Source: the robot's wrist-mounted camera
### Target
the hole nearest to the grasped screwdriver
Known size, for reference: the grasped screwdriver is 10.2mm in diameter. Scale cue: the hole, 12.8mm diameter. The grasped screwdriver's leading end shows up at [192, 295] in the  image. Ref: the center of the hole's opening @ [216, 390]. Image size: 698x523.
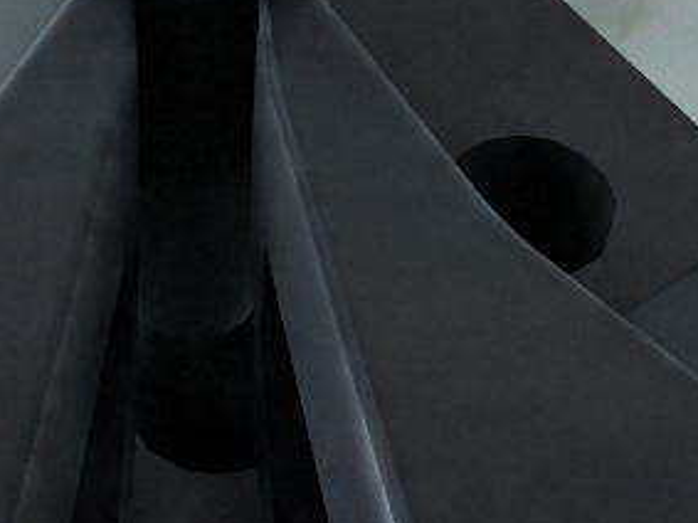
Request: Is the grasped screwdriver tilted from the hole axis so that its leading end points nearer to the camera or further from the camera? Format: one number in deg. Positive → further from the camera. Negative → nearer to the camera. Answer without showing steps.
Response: +1.0

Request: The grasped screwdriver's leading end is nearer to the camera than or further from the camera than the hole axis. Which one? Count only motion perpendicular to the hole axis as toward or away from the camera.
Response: further

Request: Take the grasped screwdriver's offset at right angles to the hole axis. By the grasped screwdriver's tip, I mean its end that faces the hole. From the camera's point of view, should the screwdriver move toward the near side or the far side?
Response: Toward the near side.
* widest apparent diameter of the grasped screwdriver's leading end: 125 px
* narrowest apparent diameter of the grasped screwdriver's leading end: 105 px
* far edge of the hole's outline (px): [216, 309]
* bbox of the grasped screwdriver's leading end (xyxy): [130, 243, 255, 349]
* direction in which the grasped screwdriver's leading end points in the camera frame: [0.01, 0.56, 0.83]
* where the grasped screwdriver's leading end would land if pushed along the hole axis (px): [192, 312]
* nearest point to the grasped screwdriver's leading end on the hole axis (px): [216, 373]
